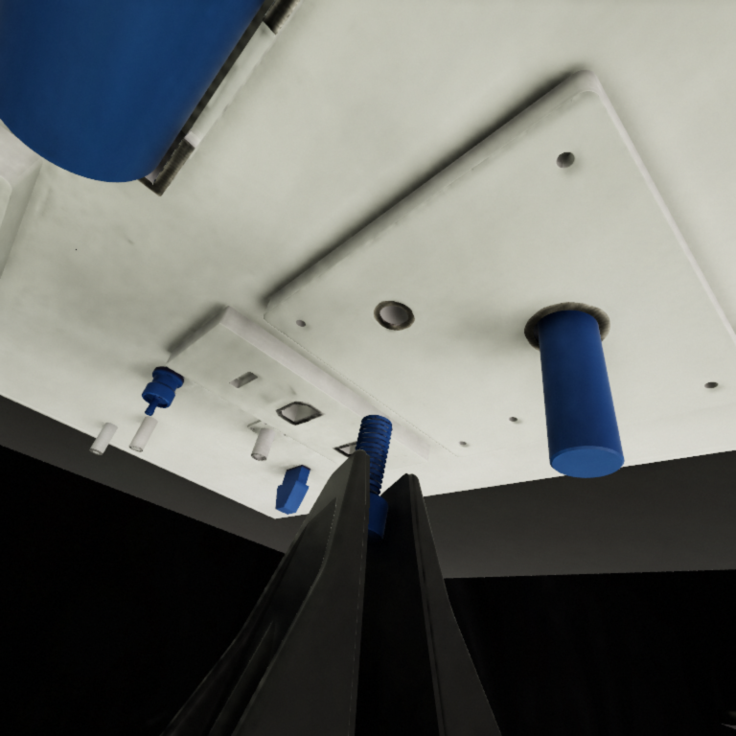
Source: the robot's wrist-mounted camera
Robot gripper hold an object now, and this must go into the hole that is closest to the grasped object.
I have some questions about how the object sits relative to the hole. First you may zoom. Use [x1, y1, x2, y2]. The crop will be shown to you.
[230, 200, 520, 490]
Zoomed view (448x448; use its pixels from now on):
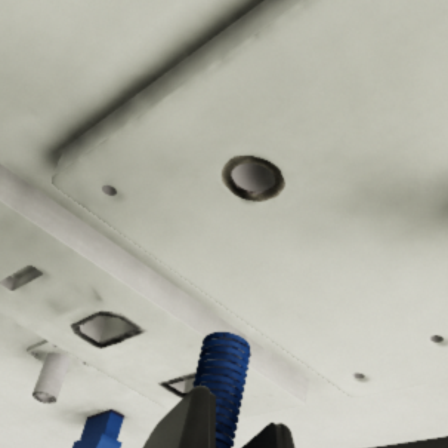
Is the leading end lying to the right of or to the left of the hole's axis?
right
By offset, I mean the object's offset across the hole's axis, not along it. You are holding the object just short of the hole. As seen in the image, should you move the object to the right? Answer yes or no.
No
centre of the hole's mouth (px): [252, 179]
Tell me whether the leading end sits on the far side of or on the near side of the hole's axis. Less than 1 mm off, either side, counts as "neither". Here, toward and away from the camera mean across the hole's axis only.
near side
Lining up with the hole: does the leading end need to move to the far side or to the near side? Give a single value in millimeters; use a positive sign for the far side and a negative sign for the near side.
2.7
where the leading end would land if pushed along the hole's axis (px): [263, 172]
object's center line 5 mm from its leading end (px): [221, 372]
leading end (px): [227, 344]
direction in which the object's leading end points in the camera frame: [0.19, -0.79, 0.58]
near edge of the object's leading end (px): [230, 332]
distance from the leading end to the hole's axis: 3.2 mm
